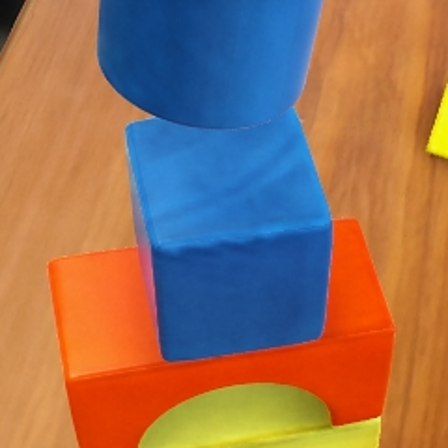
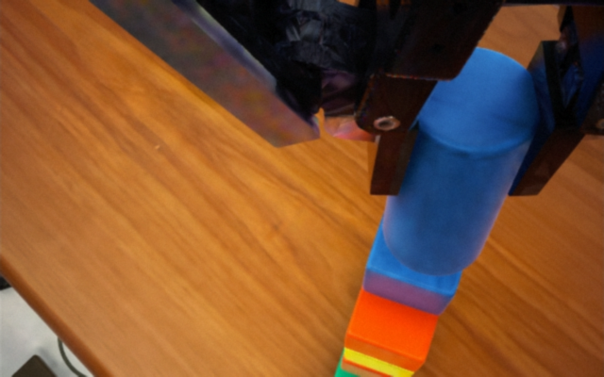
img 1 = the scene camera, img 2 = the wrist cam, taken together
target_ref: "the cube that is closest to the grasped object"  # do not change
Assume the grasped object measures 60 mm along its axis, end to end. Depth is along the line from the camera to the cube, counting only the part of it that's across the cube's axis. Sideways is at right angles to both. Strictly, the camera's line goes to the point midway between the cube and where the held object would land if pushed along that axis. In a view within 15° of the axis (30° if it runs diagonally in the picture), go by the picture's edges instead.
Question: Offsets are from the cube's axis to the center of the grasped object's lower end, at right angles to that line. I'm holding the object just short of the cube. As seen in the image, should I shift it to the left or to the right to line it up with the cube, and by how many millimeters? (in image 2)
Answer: To the left, 1.7 mm
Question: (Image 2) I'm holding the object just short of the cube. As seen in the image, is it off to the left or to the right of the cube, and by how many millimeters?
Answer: To the right, 1.7 mm
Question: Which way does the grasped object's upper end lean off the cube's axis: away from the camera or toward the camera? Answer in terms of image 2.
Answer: away
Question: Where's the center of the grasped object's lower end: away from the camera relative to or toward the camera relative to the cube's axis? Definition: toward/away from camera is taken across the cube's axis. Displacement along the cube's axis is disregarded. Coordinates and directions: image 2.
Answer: toward
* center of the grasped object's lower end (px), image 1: (202, 66)
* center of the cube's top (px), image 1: (226, 168)
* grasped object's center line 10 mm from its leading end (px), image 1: (209, 5)
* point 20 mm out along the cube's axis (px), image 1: (223, 68)
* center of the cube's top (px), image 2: (422, 241)
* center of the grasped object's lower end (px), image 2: (433, 229)
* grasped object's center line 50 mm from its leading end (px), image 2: (465, 126)
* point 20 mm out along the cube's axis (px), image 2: (431, 220)
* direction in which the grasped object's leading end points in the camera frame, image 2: [0.02, 0.52, 0.85]
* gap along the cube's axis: 21.8 mm
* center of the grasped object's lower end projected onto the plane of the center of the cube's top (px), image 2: (423, 251)
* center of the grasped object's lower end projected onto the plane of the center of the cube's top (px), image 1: (207, 177)
